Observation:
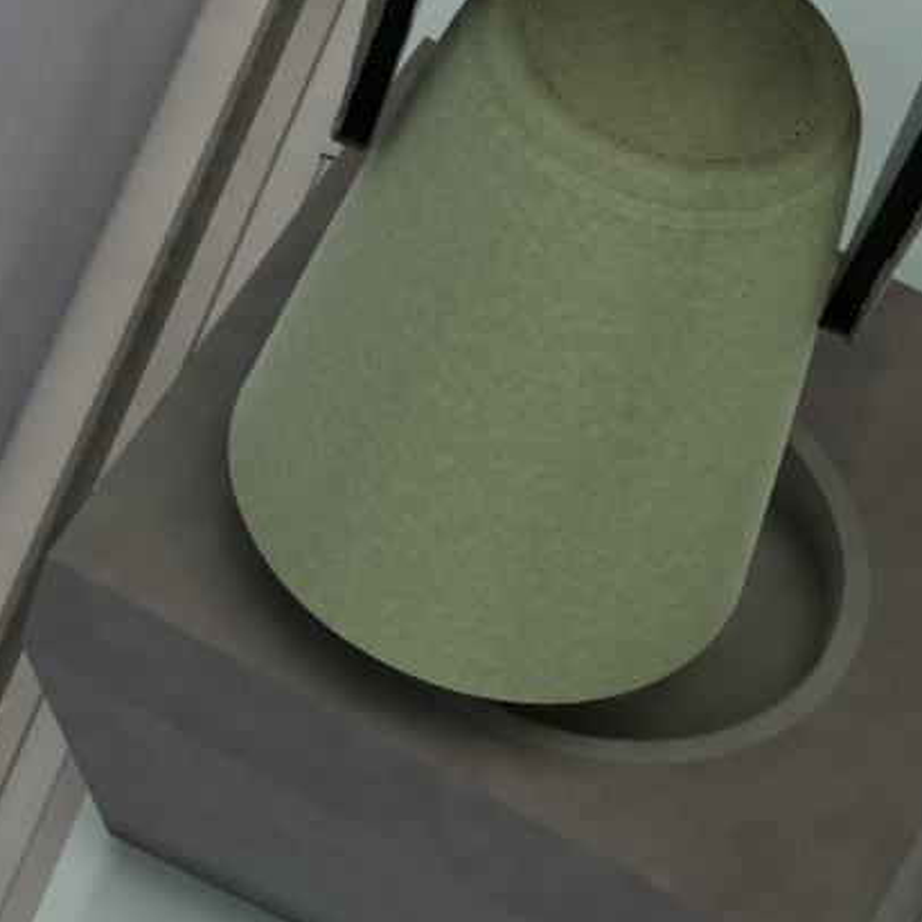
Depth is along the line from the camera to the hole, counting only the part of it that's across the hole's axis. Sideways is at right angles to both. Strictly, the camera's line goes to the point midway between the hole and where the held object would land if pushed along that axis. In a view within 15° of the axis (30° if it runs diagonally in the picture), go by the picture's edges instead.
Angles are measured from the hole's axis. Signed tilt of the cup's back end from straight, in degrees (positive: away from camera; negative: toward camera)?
+2°

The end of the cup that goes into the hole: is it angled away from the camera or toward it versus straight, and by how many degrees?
Toward the camera, 2°

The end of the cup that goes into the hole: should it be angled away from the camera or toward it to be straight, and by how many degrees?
Away from the camera, 2°

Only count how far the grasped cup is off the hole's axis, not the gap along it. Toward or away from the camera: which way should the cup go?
Away from the camera

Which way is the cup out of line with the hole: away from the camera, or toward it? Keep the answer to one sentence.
It is out of line toward the camera.

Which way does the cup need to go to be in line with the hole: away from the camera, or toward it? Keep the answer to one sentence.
It needs to go away from the camera.

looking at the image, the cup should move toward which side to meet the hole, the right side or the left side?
the right side

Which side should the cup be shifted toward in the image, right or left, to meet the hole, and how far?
Right, 16.0 mm
